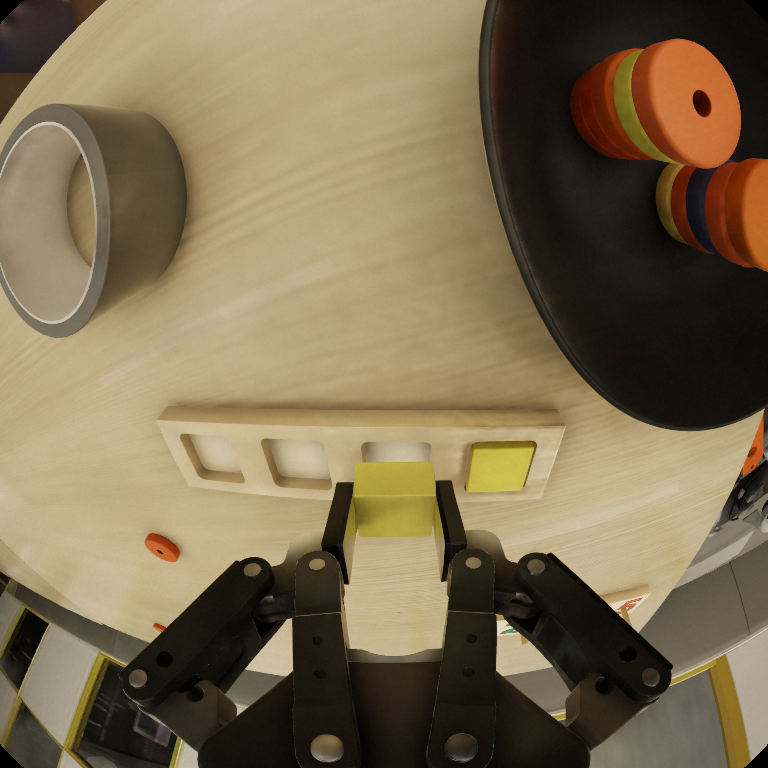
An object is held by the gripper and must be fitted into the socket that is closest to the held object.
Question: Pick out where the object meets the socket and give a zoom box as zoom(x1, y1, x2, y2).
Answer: zoom(310, 350, 540, 580)
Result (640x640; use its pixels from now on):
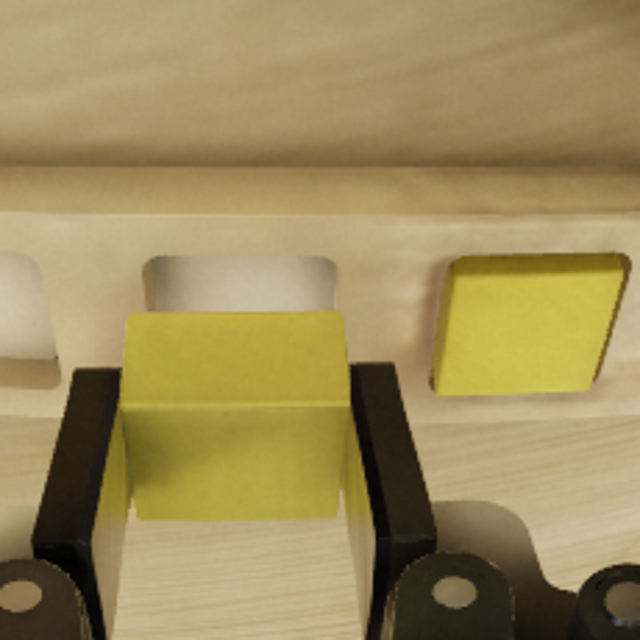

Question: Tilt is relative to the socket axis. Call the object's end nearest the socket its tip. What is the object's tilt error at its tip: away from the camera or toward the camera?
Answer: The tip is off by 3.2° toward the camera.

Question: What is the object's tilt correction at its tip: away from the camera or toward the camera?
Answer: The tip needs 3.2° away from the camera.

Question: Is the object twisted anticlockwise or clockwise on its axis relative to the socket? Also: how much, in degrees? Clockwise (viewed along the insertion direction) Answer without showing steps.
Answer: 1.5° clockwise

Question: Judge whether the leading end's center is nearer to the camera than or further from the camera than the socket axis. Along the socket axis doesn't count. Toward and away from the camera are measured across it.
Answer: Nearer

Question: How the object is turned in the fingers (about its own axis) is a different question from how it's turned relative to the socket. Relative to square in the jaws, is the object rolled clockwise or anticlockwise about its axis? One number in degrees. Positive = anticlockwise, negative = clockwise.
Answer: -1.1

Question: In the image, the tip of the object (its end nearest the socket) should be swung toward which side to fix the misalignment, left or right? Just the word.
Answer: right
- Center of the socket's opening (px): [242, 331]
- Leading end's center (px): [235, 374]
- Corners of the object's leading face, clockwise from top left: [126, 308], [343, 306], [330, 429], [142, 431]
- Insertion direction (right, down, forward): [0.07, -0.54, 0.84]
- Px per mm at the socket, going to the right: 5.6
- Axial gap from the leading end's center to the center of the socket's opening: 23.2 mm
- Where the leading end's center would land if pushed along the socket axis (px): [242, 272]
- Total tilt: 4.6°
